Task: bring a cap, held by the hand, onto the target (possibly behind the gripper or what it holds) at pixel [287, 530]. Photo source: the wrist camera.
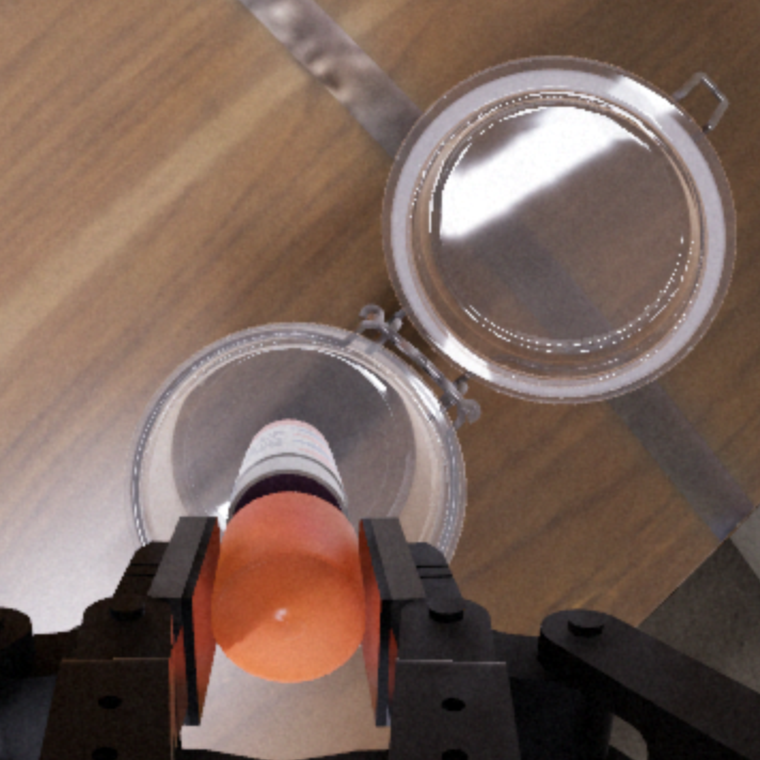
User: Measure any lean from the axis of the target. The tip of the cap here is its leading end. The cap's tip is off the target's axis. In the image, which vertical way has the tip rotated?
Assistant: Up

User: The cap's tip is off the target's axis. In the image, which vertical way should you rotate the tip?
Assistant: Down

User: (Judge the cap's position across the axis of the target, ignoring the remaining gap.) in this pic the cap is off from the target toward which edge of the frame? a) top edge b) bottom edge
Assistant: b

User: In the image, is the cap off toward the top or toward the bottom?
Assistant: Bottom

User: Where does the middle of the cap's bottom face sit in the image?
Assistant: (289, 555)

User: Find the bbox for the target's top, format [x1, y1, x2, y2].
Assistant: [225, 469, 350, 590]

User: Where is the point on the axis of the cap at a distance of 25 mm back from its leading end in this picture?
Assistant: (288, 622)

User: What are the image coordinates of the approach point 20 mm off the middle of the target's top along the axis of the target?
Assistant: (287, 555)

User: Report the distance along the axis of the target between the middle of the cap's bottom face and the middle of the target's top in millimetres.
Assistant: Can't tell exactly when looking along the axis: about 0 to 15 mm. A side view would settle it.

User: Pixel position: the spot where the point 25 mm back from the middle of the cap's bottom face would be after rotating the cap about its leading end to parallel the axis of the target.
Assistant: (289, 593)

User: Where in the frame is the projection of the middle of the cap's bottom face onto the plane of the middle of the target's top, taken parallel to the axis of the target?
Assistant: (289, 549)
